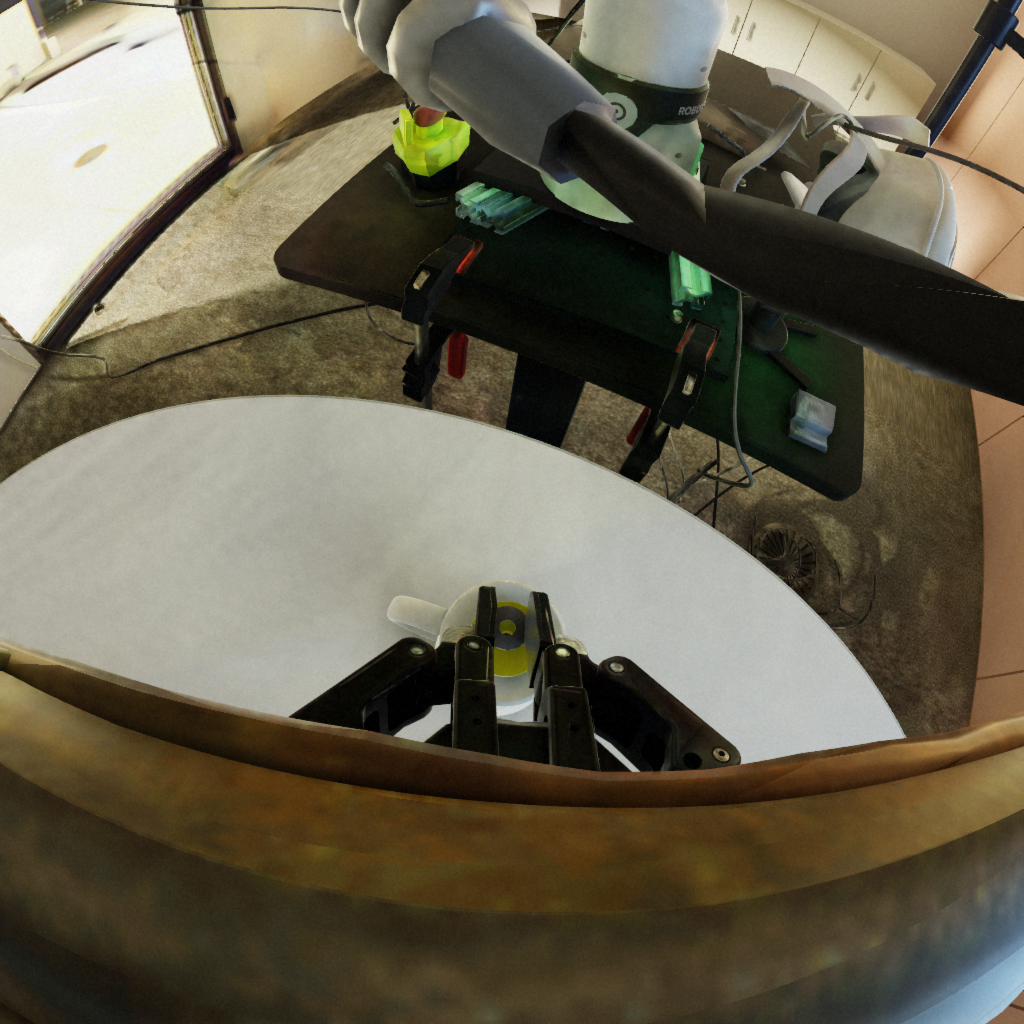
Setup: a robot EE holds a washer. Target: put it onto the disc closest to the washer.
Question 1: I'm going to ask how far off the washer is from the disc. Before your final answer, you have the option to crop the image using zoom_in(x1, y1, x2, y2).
zoom_in(450, 570, 610, 730)
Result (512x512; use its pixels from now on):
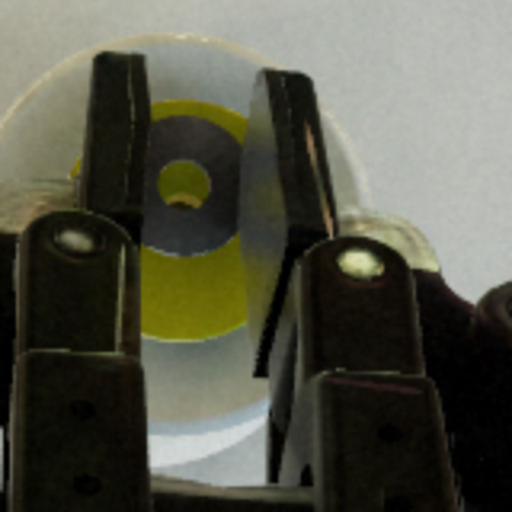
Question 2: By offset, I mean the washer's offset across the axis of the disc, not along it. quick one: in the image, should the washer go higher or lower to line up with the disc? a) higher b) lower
b
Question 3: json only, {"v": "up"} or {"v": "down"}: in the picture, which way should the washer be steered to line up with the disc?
{"v": "down"}
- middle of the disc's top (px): [184, 218]
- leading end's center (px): [182, 187]
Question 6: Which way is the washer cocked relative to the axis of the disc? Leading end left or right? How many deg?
Can't tell exactly from this view: somewhere between 20 degrees left and 27 degrees right. I'd look again from closer, or from another side.
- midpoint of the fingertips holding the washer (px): [193, 119]
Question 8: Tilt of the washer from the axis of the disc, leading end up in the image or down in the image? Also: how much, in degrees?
Can't tell exactly from this view: probably between 24 degrees up and 22 degrees down. A closer look or another angle would help.
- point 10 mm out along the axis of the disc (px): [189, 211]
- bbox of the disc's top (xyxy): [61, 99, 305, 340]
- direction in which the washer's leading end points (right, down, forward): [-0.12, 0.40, 0.91]
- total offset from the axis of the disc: 2.6 mm
